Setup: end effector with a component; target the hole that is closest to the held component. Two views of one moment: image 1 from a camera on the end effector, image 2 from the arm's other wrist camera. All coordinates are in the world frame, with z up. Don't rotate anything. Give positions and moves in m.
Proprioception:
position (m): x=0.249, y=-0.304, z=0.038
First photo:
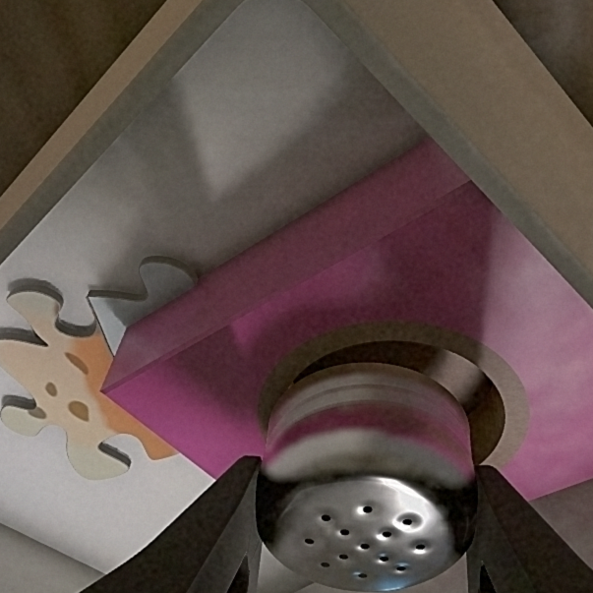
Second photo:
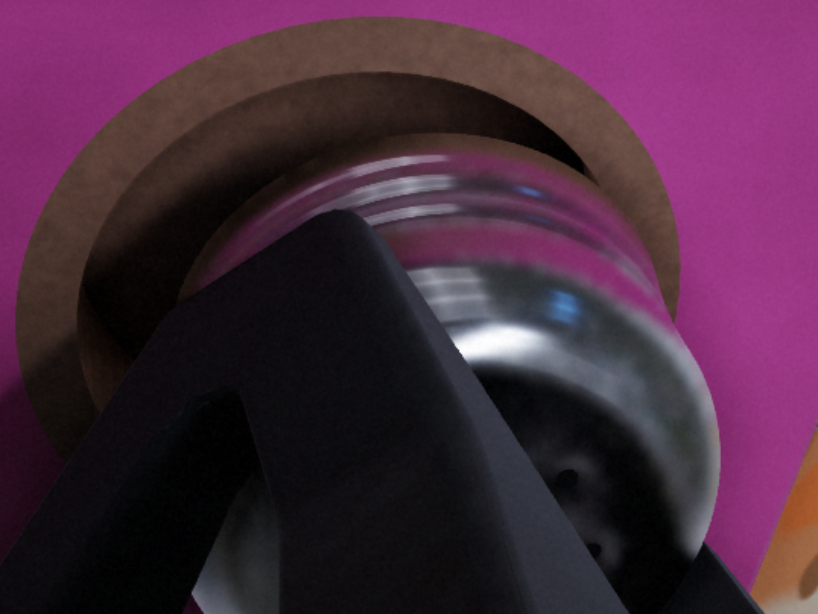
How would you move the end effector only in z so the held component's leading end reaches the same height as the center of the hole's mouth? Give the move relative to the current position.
x=0.000, y=0.000, z=-0.001
